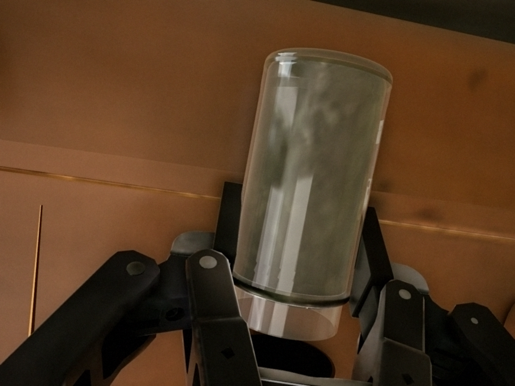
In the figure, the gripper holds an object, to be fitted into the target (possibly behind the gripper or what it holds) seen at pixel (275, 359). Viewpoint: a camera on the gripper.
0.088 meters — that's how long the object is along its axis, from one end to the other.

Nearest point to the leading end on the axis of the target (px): x=281, y=309
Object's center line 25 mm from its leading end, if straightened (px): x=288, y=247
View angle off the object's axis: 72°
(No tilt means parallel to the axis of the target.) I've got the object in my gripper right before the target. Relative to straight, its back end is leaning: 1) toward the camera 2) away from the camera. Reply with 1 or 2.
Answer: 2
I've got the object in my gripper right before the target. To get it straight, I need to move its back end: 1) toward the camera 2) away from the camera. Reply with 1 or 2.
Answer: 1
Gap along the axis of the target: 19.5 mm
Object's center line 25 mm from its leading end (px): x=294, y=247
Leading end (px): x=280, y=316
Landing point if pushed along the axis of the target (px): x=275, y=368
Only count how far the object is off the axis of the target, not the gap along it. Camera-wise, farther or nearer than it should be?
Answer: Nearer
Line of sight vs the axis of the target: 63°
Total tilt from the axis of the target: 6°
